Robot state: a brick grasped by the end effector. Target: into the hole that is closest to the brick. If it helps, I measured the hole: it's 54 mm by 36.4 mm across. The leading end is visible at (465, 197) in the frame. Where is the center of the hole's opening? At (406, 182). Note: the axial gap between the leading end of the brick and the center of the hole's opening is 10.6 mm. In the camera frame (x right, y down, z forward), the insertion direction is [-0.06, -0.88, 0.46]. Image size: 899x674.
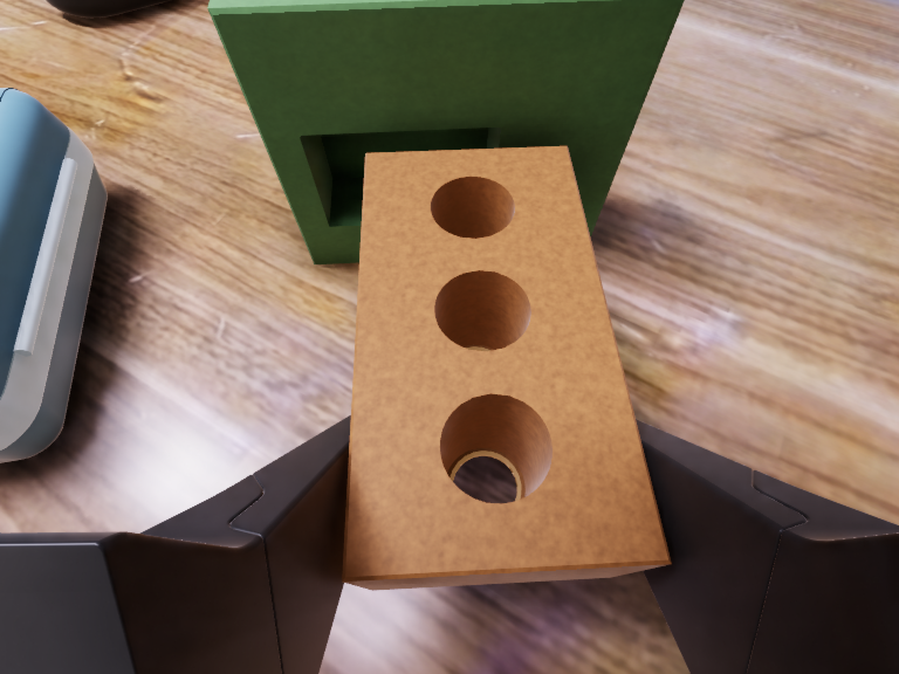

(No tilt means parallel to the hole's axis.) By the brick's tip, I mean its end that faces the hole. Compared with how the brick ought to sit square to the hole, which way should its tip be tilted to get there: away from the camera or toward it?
Toward it
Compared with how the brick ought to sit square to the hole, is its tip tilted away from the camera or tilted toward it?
Away from the camera
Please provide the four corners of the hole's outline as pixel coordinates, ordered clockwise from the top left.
(299, 135), (501, 127), (491, 219), (329, 226)
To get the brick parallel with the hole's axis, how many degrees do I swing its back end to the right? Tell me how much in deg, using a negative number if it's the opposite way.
1
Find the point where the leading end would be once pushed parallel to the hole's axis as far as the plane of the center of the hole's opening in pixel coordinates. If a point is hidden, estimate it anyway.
(462, 170)
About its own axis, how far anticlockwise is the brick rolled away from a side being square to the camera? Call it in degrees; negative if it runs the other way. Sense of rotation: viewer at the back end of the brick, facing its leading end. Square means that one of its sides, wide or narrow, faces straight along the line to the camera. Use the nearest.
-5
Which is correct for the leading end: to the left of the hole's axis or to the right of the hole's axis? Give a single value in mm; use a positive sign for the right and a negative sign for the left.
17.0
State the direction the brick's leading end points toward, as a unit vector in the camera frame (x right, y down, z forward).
[-0.05, -0.87, 0.49]
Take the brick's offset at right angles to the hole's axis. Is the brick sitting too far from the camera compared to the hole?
No
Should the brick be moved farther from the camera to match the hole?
Yes
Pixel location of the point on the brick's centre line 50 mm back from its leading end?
(479, 352)
